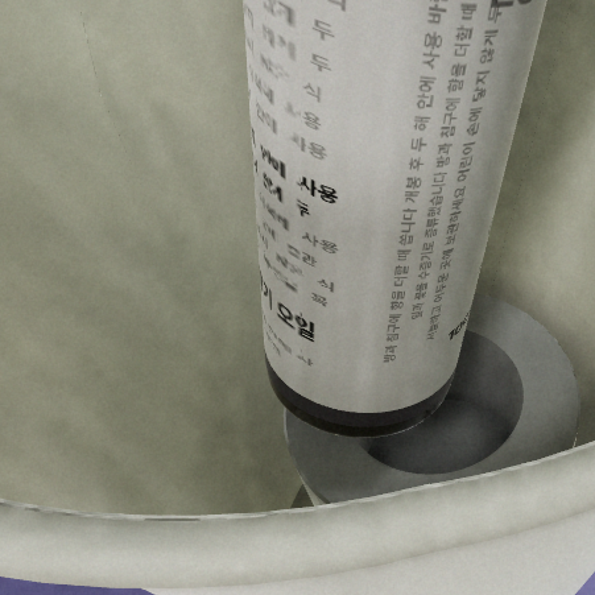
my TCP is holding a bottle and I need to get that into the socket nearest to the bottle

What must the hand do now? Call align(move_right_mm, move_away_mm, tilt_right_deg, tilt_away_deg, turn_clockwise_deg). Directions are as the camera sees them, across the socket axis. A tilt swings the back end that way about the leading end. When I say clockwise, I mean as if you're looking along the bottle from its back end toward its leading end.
align(9.6, 4.1, -12, -3, 0)
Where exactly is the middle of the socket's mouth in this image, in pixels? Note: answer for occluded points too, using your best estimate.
[435, 394]
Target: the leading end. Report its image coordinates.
[362, 370]
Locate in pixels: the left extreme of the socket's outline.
[344, 410]
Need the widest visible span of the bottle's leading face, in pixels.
182 px
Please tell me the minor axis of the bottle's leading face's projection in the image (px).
134 px
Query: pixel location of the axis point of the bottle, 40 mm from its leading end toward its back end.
[387, 81]
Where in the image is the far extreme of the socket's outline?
[421, 327]
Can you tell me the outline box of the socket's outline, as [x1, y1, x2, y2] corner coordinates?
[344, 326, 523, 474]
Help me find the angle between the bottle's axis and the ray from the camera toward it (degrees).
41°
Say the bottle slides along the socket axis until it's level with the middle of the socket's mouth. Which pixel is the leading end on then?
[376, 427]
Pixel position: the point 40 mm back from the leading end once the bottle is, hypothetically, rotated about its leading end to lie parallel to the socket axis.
[292, 93]
